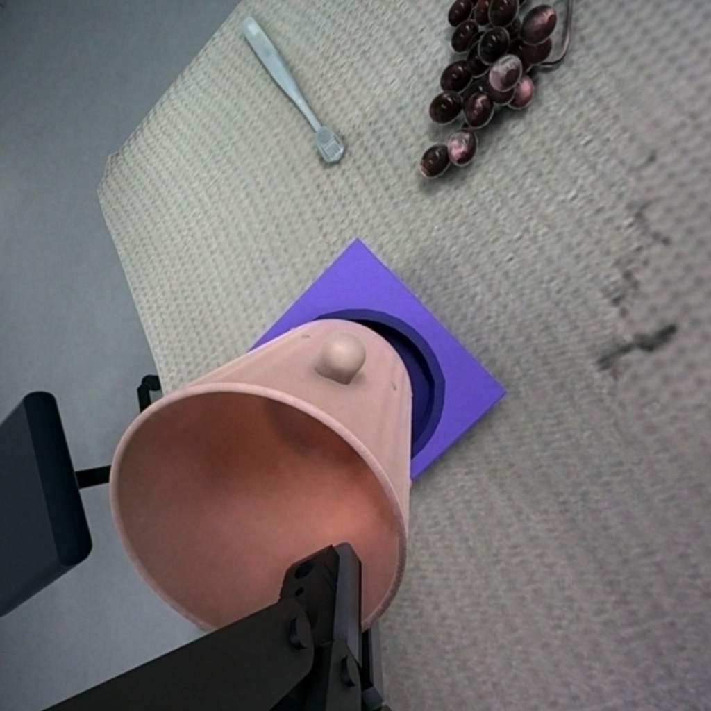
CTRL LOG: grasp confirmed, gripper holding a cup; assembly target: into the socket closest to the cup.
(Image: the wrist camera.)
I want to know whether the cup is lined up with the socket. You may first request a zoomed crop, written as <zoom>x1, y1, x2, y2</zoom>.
<zoom>180, 240, 580, 640</zoom>
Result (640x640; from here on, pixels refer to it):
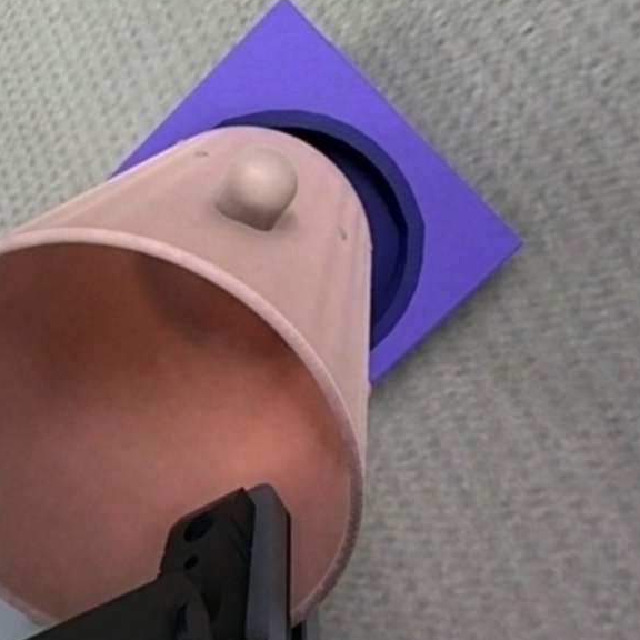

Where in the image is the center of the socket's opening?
(285, 248)

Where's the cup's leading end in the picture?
(249, 243)

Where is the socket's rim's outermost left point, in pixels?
(160, 248)

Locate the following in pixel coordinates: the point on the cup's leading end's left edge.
(137, 236)

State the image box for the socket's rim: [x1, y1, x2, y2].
[161, 126, 408, 365]

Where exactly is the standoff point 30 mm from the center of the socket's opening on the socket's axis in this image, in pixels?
(287, 276)

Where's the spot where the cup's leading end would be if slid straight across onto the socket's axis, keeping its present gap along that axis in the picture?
(285, 255)

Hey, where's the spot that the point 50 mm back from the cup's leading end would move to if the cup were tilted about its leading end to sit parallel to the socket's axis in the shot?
(240, 299)

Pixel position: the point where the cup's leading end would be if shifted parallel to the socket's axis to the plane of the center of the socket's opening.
(250, 237)

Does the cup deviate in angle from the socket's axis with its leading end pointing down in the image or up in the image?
Up

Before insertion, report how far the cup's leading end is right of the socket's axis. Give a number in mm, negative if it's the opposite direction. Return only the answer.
-11.2

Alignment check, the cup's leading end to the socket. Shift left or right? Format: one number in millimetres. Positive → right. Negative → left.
11.2

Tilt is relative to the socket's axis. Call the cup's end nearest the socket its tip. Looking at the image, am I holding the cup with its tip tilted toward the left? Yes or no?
No

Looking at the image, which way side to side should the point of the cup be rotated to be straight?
Left

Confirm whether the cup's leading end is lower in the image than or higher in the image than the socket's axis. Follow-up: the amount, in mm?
Higher, 3.8 mm

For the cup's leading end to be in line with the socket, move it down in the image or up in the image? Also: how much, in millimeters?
Down, 3.8 mm
